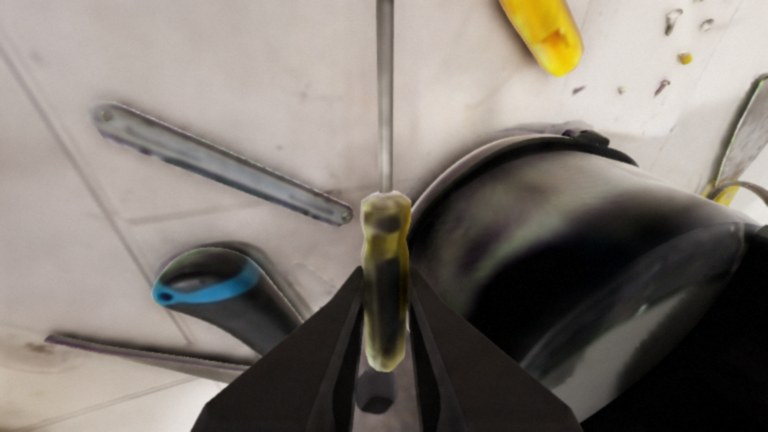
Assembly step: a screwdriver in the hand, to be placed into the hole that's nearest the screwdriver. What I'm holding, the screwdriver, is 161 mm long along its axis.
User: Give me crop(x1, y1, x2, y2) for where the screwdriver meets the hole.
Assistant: crop(300, 212, 520, 432)
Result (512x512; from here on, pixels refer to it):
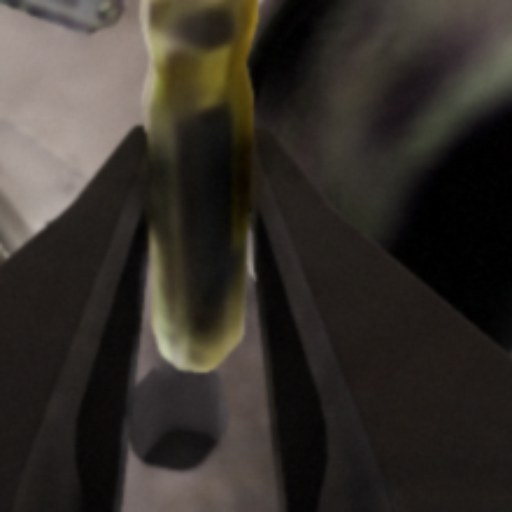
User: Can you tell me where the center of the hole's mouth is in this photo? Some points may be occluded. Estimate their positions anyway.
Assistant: (177, 410)
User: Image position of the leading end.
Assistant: (198, 347)
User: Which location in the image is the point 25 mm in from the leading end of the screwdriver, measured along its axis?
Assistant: (197, 260)
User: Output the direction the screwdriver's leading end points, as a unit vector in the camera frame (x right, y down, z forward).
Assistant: [0.00, 0.92, 0.38]
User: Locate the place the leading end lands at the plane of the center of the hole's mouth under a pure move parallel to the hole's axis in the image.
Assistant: (199, 379)
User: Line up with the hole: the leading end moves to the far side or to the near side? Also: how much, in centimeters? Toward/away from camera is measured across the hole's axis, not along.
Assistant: Near side, 0.62 cm
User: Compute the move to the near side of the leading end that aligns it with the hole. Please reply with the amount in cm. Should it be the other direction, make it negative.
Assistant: 0.62
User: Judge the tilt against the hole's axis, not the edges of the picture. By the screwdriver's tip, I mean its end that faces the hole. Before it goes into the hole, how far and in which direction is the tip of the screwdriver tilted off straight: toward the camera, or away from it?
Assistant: 8° toward the camera
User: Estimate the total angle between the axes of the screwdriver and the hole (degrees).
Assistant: 8 degrees
